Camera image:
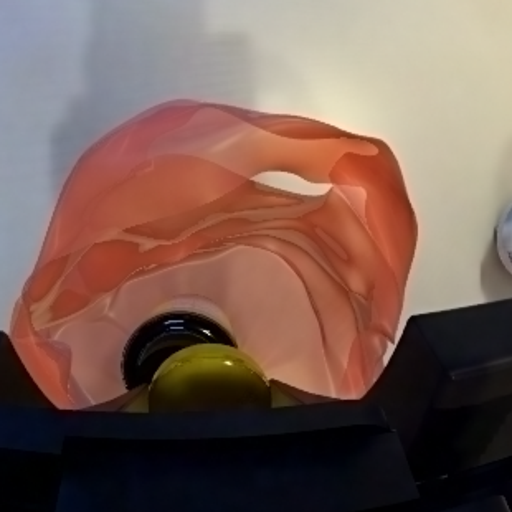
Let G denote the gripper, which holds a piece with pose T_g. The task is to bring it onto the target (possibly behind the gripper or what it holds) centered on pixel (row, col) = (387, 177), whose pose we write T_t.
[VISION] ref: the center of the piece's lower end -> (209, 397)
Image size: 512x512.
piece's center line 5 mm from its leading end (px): (209, 404)
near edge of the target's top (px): (181, 345)
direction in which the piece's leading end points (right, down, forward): [0.00, 0.07, 1.00]
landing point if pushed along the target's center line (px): (209, 386)
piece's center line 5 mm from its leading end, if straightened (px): (209, 402)
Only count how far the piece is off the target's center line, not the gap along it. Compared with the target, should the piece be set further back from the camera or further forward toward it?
Further back
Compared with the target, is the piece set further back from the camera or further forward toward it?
Further forward
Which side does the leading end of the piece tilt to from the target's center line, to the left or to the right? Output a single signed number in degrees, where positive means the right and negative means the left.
-2
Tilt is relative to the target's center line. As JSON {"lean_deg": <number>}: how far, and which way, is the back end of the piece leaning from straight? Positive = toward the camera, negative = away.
{"lean_deg": -8}
